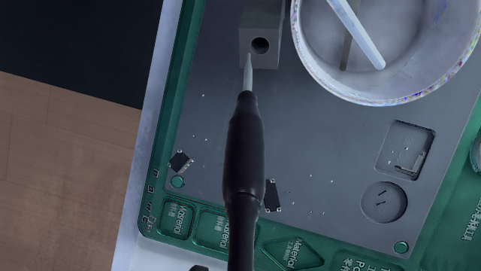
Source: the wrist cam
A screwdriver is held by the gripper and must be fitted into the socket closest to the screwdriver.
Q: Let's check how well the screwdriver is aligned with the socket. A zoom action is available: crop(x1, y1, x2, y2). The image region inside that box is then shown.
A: crop(210, 10, 310, 110)
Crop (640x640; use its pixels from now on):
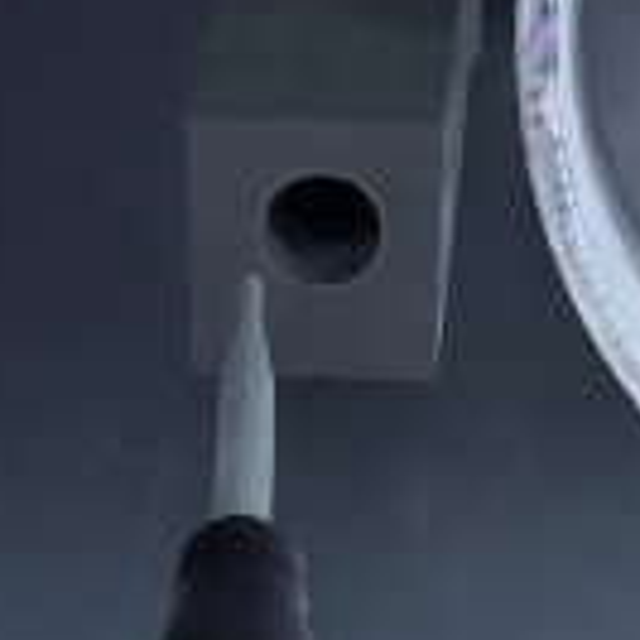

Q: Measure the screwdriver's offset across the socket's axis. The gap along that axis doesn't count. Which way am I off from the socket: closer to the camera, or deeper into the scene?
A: Closer to the camera.

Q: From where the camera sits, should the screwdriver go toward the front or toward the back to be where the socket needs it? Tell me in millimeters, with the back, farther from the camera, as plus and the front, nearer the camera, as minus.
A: +1.2 mm

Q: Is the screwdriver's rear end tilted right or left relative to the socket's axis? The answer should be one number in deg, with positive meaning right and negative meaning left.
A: 5.0

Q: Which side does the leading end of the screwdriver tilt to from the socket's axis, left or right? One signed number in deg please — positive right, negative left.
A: -5.0
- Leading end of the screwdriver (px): (251, 274)
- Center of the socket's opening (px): (321, 231)
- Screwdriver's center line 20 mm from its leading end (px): (245, 430)
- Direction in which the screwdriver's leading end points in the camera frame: [0.03, -0.62, 0.78]
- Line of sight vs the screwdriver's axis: 27.8°
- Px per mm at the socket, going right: 14.3
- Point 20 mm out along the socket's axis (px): (295, 367)
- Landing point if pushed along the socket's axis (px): (268, 203)
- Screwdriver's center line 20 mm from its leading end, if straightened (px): (218, 422)
